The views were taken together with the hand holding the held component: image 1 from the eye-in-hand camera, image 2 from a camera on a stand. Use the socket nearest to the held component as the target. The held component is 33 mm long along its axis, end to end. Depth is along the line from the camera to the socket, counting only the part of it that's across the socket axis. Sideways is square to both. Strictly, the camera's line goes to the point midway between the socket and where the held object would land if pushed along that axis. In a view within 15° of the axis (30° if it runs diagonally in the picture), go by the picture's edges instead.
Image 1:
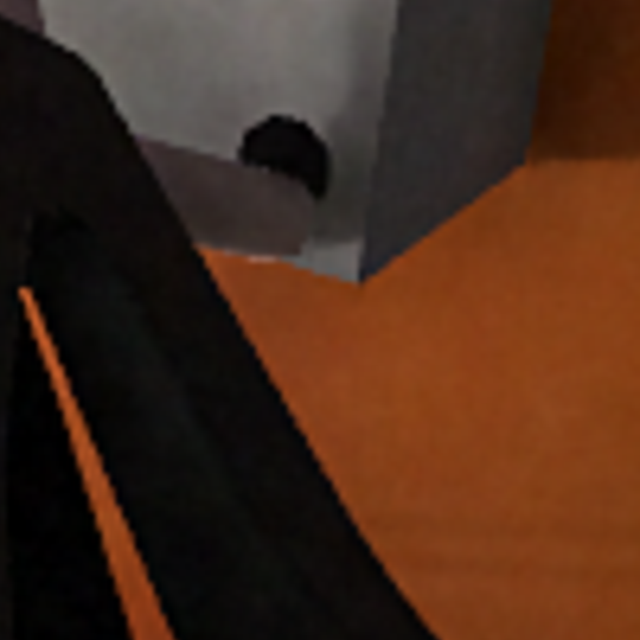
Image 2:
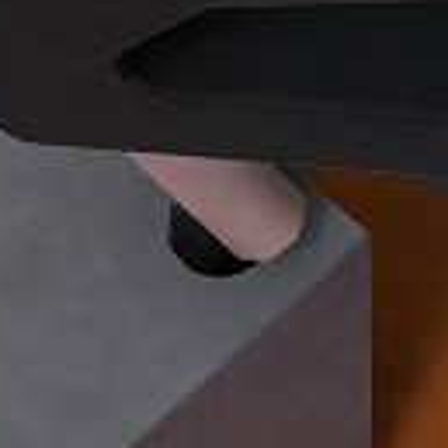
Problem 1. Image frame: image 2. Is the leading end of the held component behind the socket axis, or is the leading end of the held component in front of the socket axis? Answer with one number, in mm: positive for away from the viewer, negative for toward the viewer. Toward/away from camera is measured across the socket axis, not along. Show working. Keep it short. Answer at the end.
Image 2: leading end at (264, 218), socket at (220, 228)
Image 1: leading end at (279, 218), socket at (284, 164)
Let g be the gap along the axis, d the offset away from image 2's camera, and s the offset to the right in image 2
s ≈ 3.1 mm
In image 2 it looks 0.4 mm out along the axis: 0.47 g + 0.88 d - 0.01 s = 0.4
In image 1 it looks 2.1 mm out along the axis: 0.47 g - 0.87 d - 0.14 s = 2.1
Solving: g = 3.2 mm, d = -1.2 mm
Answer: -1.2
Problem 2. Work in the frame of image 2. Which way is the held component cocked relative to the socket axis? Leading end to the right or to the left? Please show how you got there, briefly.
Leading end at (264, 218)
10 mm back along its center line: (194, 151)
If it were straight, that would be at (260, 145)
The difference has a component of 66.2 px to the left
At about 15.31 px/mm, that's 66.2 / 15.31 = 4.3 mm
Its rear end leans asin(4.3 / 10) = 25° that way, so its leading end points to the right
Answer: right
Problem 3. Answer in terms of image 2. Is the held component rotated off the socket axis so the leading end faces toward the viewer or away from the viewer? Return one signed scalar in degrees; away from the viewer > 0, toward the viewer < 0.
-3
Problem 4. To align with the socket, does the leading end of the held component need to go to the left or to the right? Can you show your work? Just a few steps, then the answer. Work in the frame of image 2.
Leading end at (264, 218), socket at (220, 228)
Gap along the axis ≈ 3.1 mm
Pushed straight in, it lands at (266, 240)
Its miss has a component of 45.0 px to the right
Scale that way ≈ 14.71 px/mm
Offset = 45.0 / 14.71 = 3.1 mm
Answer: left
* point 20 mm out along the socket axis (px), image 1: (151, 236)
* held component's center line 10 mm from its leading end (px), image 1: (189, 196)
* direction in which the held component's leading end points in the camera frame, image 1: [0.70, 0.21, 0.68]
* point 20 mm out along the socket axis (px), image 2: (208, 80)
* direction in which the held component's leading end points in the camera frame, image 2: [0.48, 0.35, 0.80]
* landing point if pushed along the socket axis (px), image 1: (298, 207)
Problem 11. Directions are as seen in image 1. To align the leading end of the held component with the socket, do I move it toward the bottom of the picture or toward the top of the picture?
up
